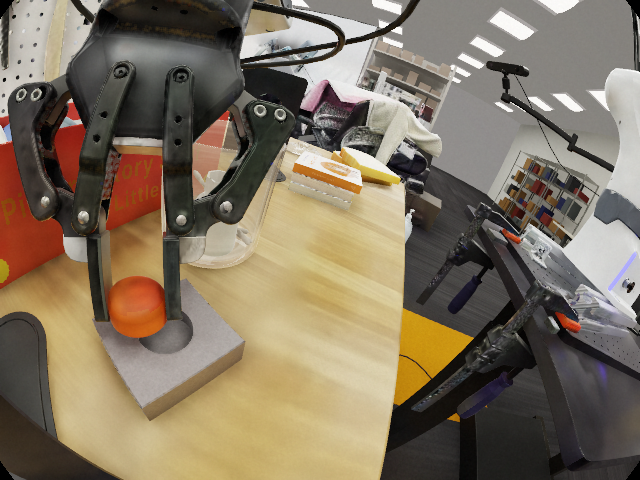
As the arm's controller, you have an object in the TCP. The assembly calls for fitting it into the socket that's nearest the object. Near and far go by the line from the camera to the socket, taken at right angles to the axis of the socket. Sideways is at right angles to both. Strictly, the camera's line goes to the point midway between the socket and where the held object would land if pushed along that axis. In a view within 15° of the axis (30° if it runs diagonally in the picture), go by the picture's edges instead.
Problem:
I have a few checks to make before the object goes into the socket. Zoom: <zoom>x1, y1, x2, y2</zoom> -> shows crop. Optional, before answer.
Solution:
<zoom>80, 260, 250, 430</zoom>
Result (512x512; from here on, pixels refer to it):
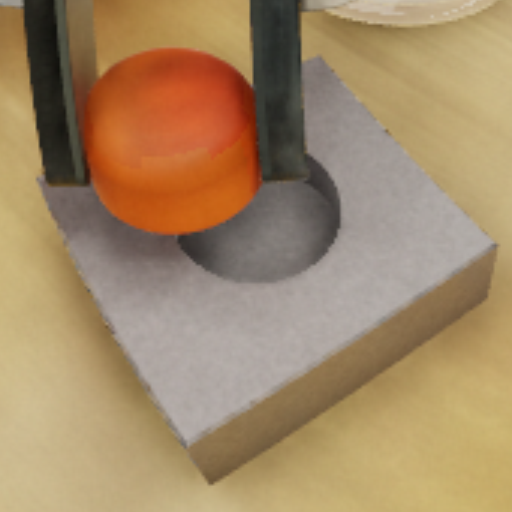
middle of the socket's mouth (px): (254, 206)
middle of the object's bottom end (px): (179, 165)
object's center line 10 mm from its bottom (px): (169, 117)
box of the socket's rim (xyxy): [168, 137, 341, 283]
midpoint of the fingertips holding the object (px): (177, 162)
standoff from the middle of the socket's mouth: 14 mm
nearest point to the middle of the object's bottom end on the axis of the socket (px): (247, 155)
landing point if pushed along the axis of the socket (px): (191, 216)
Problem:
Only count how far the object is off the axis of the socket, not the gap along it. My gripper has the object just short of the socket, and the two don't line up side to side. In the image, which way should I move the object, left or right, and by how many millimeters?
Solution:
Right, 12 mm
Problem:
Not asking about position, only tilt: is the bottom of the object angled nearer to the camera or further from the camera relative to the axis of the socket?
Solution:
nearer
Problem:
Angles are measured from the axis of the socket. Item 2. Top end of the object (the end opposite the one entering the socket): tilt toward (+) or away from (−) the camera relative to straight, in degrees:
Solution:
-6.5°
